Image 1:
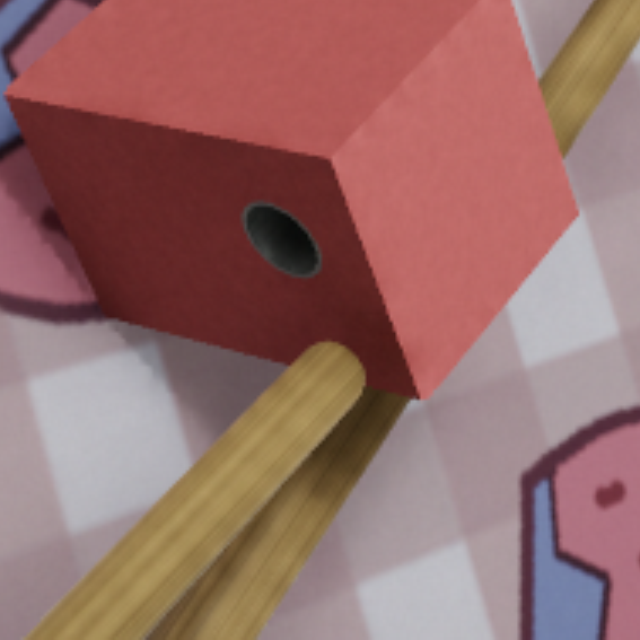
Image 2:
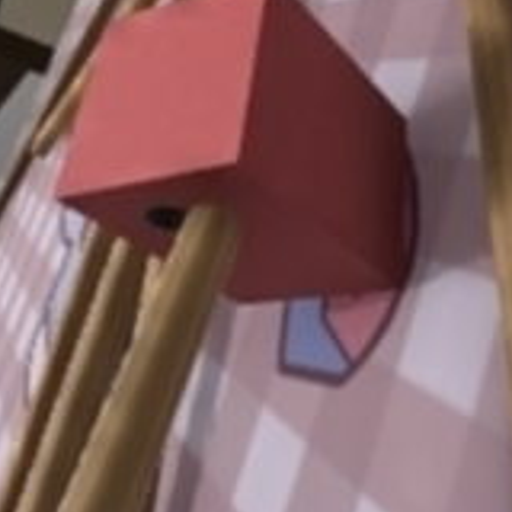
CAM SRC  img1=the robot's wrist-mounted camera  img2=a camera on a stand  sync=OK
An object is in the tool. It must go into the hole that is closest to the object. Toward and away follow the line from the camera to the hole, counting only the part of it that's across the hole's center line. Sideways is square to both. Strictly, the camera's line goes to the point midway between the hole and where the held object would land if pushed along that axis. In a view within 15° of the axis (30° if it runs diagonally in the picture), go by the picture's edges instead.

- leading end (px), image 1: [341, 364]
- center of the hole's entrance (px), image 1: [281, 240]
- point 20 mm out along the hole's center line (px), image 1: [107, 426]
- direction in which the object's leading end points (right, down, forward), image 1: [0.48, -0.43, 0.77]
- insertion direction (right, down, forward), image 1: [0.54, -0.56, 0.63]
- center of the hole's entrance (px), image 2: [173, 219]
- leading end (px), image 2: [219, 213]
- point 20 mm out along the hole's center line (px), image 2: [128, 437]
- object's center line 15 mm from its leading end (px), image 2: [152, 380]
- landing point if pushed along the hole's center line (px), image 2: [223, 190]
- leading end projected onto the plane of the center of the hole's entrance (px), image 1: [359, 344]
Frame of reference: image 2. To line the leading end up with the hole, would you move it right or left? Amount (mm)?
4 mm left
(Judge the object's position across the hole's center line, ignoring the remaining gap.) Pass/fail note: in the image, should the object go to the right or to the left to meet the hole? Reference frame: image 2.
To the left
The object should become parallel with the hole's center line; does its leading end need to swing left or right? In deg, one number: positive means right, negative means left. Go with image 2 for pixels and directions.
-11
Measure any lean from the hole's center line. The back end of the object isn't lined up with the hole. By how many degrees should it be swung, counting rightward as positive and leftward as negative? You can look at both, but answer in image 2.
+11°
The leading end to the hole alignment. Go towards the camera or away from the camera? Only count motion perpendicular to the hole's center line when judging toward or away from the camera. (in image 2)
away
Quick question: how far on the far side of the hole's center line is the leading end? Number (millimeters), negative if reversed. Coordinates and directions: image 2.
-9
